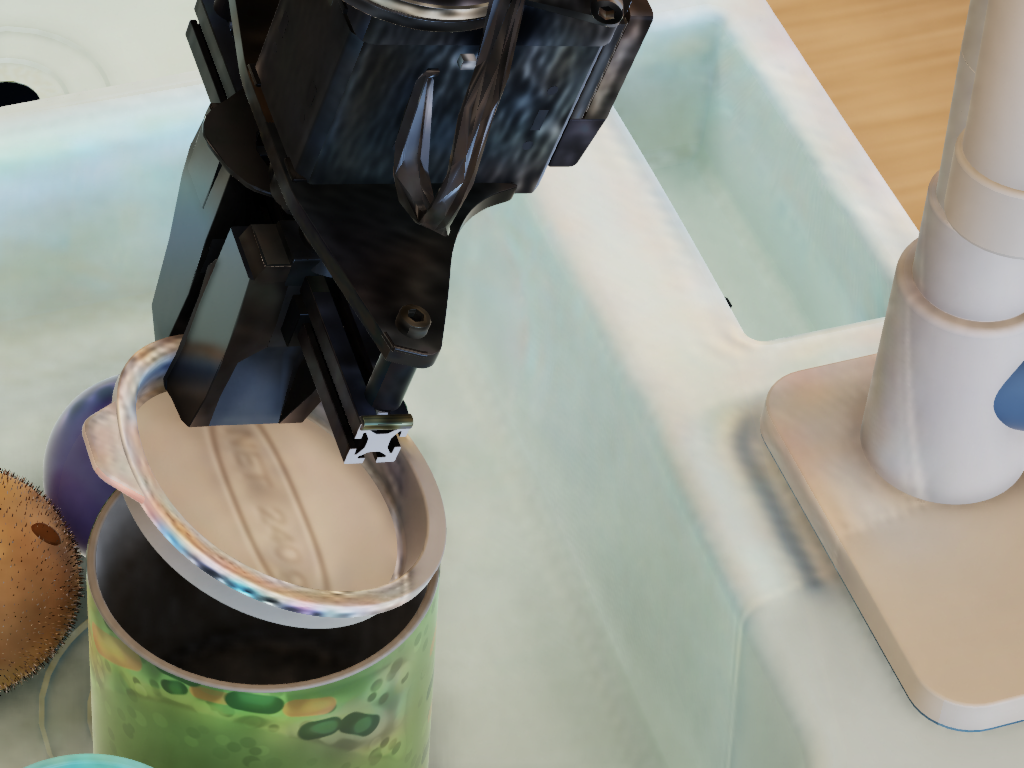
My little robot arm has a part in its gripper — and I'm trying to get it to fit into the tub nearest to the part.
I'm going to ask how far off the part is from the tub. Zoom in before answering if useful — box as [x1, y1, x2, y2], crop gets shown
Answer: [0, 158, 610, 768]
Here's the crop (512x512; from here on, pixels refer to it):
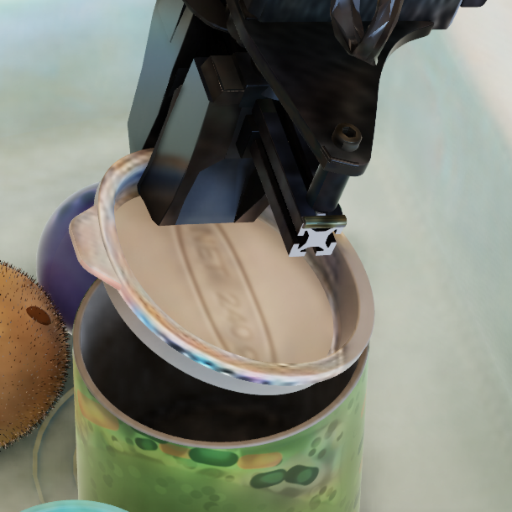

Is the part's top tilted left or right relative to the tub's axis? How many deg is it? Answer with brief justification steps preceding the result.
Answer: Lower end at (216, 290)
10 mm back along its center line: (236, 258)
If it were straight, that would be at (216, 257)
The difference has a component of 19.6 px right
At about 4.9 px/mm, that's 19.6 / 4.9 = 4.0 mm
Its top leans asin(4.0 / 10) = 24° that way, so its lower end points left
Answer: Right, 24°

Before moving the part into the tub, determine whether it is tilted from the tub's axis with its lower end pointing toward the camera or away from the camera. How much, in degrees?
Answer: Toward, 4°

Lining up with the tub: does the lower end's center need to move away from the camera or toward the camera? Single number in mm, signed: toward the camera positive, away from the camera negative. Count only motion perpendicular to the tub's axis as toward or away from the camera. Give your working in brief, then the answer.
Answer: Lower end at (216, 290), tub at (221, 335)
Gap along the axis ≈ 13.6 mm
Pushed straight in, it lands at (215, 334)
Its miss has a component of 0.7 px away from the camera
Scale that way ≈ 3.54 px/mm
Offset = 0.7 / 3.54 = 0.2 mm
Answer: +0.2
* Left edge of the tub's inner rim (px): (79, 333)
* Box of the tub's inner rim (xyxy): [81, 234, 361, 442]
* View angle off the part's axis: 52°
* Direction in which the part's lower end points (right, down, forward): [-0.45, 0.69, 0.57]
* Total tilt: 24°
